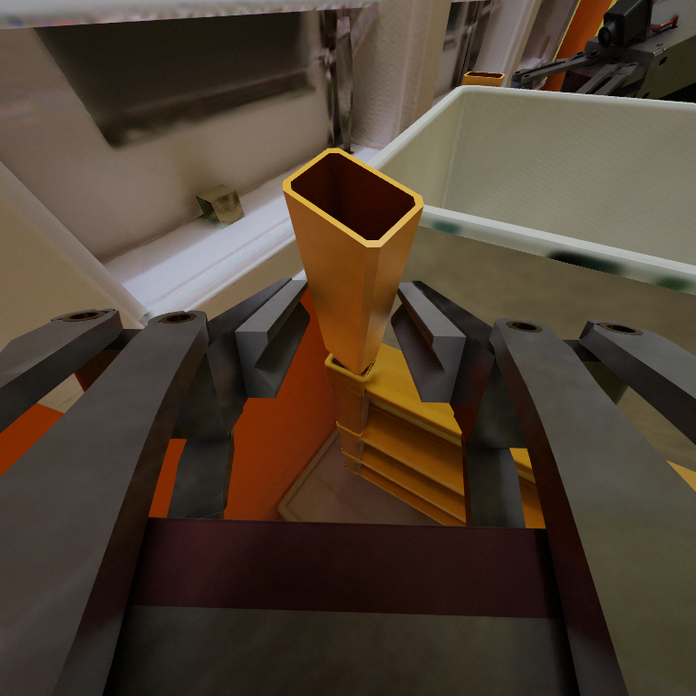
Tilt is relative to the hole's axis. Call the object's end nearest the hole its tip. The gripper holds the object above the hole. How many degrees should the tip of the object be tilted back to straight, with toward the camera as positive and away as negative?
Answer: +14°
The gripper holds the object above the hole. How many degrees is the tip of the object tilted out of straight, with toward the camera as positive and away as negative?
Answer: -14°
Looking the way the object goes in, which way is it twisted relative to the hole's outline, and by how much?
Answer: Clockwise, 13°
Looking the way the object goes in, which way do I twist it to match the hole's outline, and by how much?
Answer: Counterclockwise, 13°
